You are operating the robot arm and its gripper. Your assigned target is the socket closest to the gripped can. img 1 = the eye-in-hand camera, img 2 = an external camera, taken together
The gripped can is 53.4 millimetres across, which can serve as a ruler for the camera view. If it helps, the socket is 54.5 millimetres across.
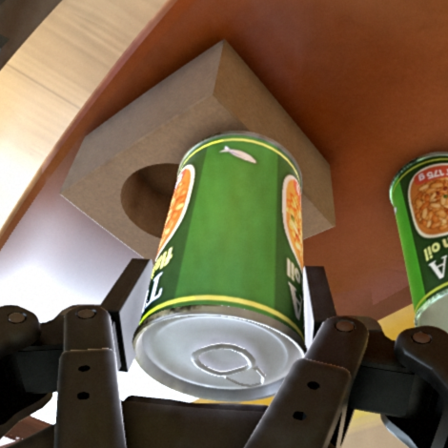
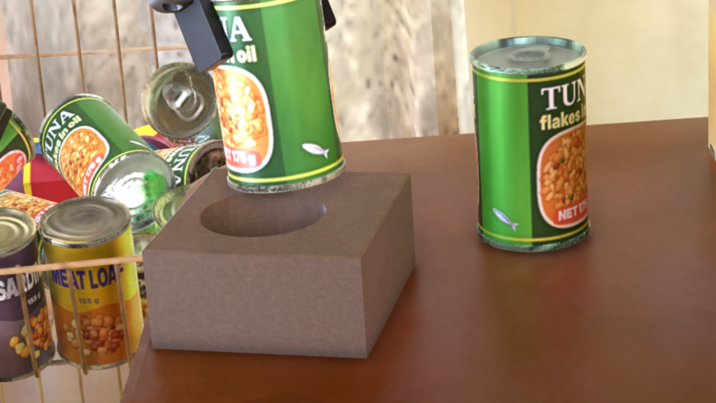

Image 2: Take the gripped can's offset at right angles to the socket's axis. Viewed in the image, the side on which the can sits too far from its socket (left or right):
Right
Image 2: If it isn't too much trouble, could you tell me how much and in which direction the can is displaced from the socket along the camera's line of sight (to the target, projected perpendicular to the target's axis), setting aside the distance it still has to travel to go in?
34.8 mm away from the camera
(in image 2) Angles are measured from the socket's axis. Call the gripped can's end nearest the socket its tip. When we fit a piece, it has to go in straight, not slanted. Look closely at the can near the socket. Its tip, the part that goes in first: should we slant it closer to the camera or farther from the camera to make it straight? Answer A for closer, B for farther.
B
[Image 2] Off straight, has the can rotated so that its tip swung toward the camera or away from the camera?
Toward the camera
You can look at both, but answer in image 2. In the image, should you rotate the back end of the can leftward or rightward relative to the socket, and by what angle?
Rightward, 3.9°
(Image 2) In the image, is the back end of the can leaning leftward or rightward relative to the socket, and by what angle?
Leftward, 3.9°
